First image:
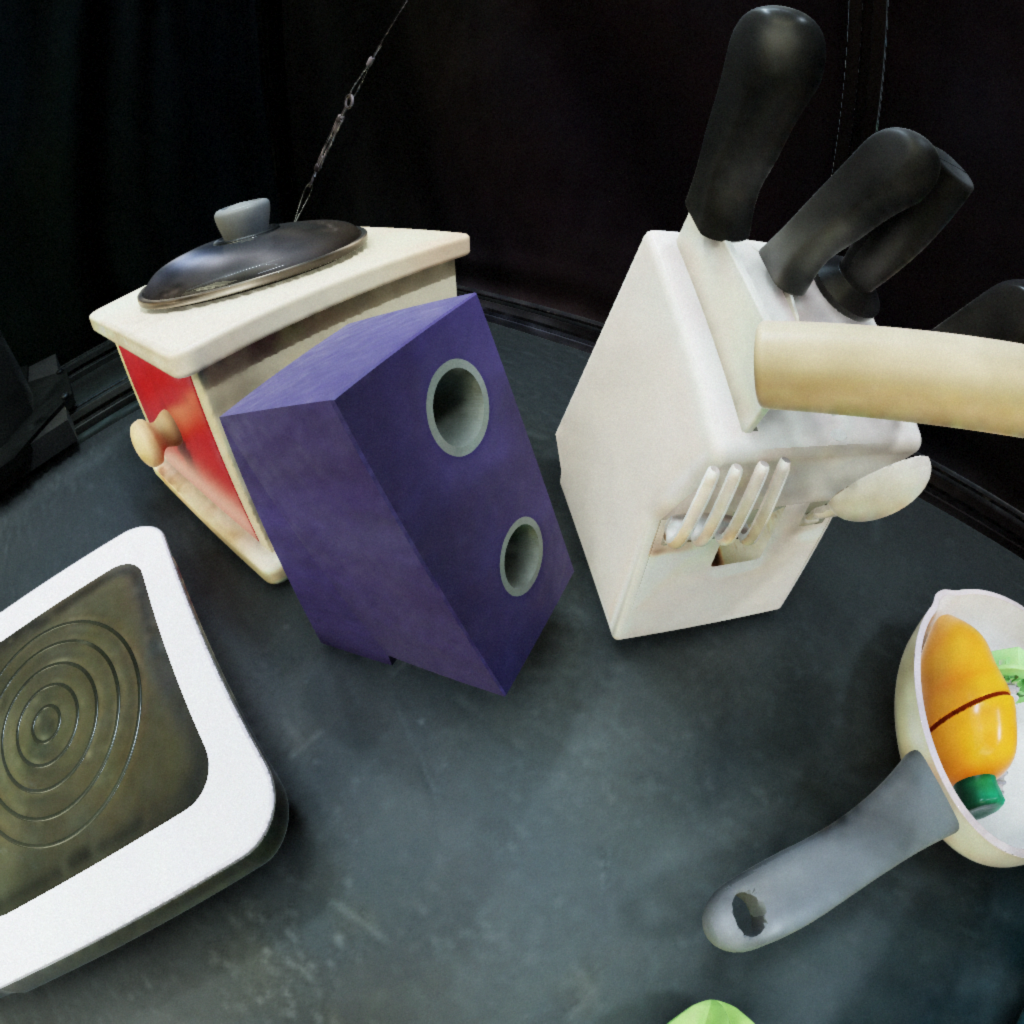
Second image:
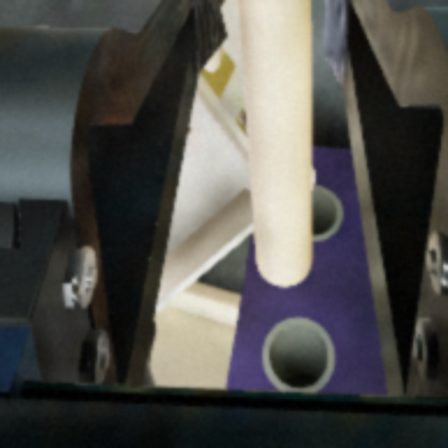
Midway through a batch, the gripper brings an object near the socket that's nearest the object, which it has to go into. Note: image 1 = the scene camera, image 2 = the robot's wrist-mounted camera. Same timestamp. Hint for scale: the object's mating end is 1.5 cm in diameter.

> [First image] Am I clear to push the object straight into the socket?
No. Move the object 7 mm down in the image and 5 mm farther from the camera. Then push it straight in.
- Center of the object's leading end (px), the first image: (758, 364)
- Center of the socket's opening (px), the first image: (460, 407)
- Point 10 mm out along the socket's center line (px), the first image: (495, 405)
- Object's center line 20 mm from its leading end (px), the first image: (875, 371)
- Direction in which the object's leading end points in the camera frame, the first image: [-0.82, -0.11, 0.56]
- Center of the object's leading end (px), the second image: (284, 260)
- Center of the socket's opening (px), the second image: (298, 355)
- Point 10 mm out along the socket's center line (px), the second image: (296, 338)
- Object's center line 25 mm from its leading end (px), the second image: (280, 201)
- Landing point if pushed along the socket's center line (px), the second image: (298, 383)
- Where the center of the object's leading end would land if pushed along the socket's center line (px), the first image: (445, 379)
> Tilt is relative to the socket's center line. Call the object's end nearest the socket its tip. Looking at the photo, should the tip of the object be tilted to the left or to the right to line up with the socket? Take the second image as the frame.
To the right.
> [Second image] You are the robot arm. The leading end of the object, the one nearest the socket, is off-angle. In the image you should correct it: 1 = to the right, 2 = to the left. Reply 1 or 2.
1
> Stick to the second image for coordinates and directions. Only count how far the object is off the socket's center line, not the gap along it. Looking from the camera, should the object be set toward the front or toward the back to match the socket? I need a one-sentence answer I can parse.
It should be set toward the back.
